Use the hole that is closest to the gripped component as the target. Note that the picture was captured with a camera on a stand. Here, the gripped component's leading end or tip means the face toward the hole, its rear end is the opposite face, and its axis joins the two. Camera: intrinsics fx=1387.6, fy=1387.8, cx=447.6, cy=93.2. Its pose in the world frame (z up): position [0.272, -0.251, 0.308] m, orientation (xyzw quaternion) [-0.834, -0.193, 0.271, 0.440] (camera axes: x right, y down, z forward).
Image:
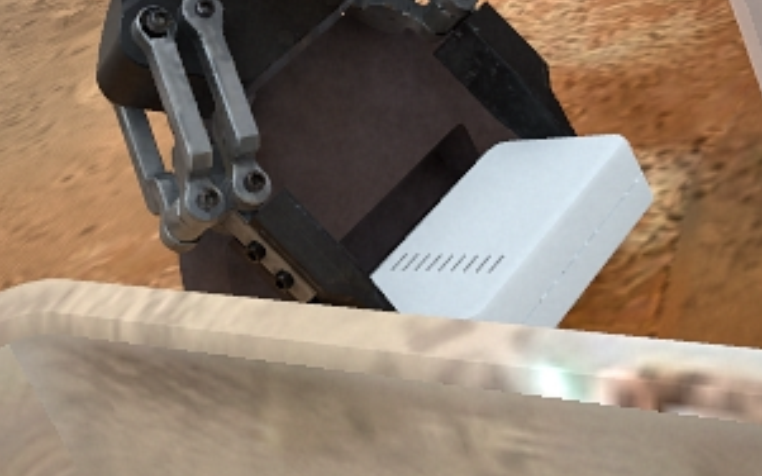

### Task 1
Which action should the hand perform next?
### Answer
Move the gripped component 0.0078 m toward the top of the picture and 0.0104 m further from the camera. Then slide it straight in.
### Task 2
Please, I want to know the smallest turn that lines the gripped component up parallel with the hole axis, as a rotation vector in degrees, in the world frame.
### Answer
[0, -1, 1]
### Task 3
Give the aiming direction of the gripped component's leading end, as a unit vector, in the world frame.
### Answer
[-0.98, 0.01, -0.19]
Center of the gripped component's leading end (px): (435, 251)
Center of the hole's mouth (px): (404, 225)
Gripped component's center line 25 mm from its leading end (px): (499, 252)
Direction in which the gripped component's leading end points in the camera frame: [-0.71, 0.07, 0.70]
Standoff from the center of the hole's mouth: 0.0239 m
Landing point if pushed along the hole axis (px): (378, 251)
